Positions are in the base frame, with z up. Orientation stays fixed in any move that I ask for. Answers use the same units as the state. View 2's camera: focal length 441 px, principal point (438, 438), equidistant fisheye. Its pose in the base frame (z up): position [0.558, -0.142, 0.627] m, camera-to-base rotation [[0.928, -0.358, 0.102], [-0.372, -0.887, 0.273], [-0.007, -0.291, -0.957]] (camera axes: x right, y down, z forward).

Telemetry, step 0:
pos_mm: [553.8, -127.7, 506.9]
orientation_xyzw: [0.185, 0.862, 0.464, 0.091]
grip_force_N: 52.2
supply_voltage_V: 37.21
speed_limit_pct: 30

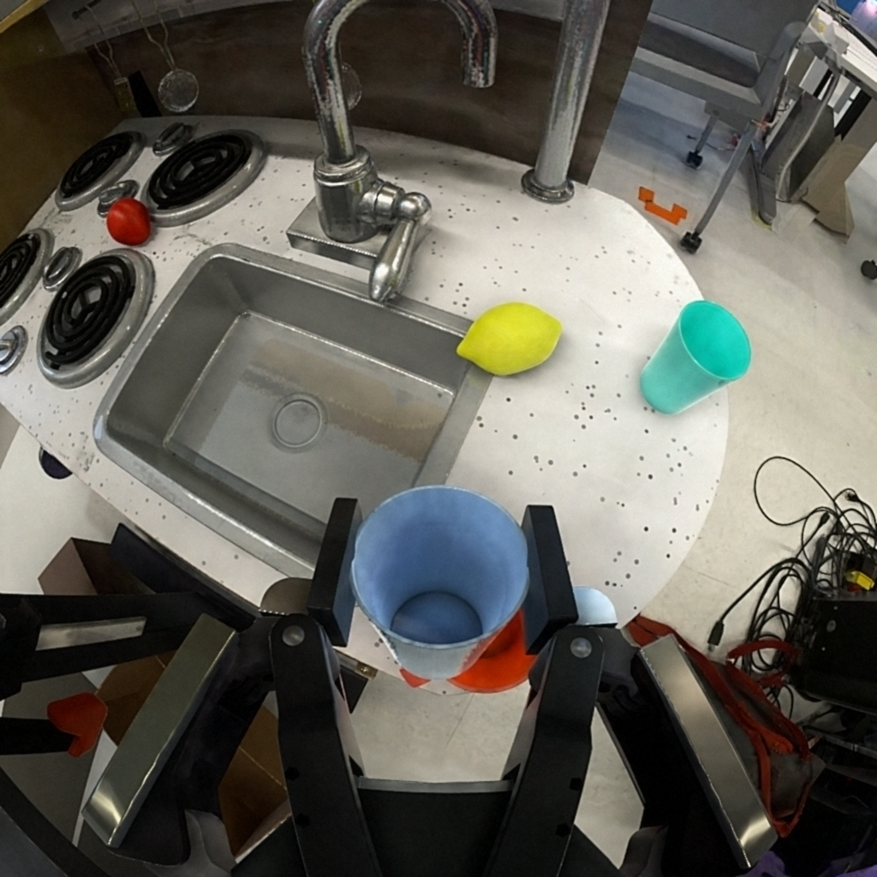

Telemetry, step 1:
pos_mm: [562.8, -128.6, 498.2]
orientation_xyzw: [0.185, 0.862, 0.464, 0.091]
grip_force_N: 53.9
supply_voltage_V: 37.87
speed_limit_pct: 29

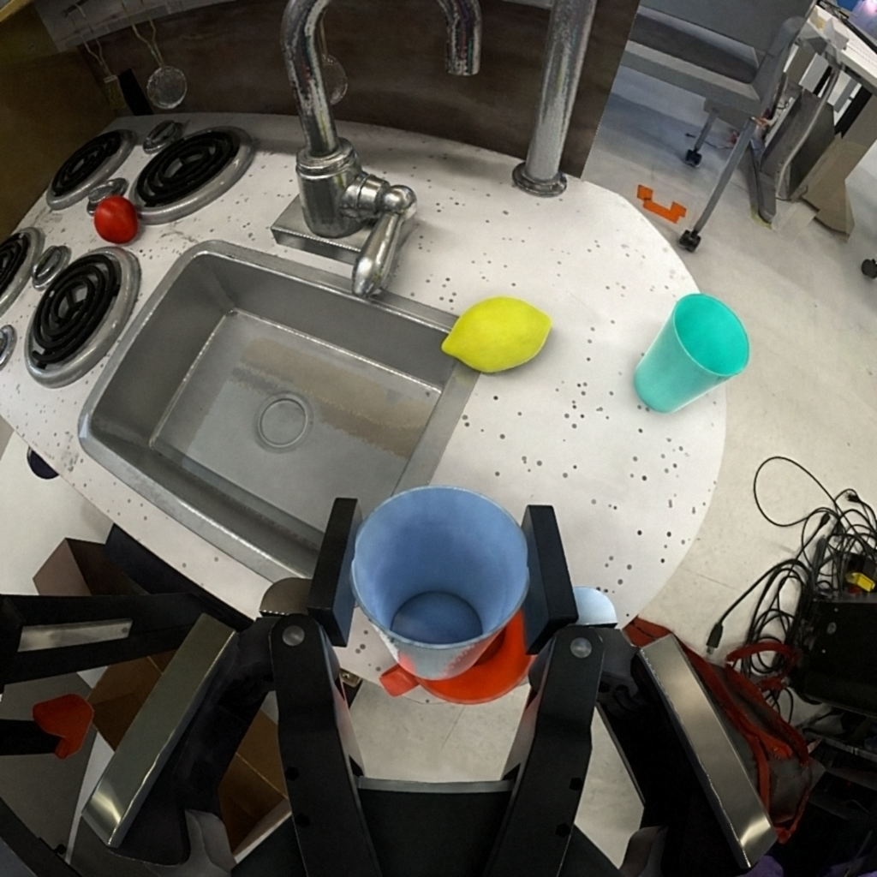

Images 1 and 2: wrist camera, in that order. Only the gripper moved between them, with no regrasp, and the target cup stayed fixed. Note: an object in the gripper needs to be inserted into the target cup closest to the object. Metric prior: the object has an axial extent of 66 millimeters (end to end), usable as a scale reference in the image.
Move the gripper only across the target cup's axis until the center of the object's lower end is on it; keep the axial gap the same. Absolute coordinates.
[574.2, -138.9, 498.2]
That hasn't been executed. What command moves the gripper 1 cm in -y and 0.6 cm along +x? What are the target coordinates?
[568.8, -138.6, 498.2]
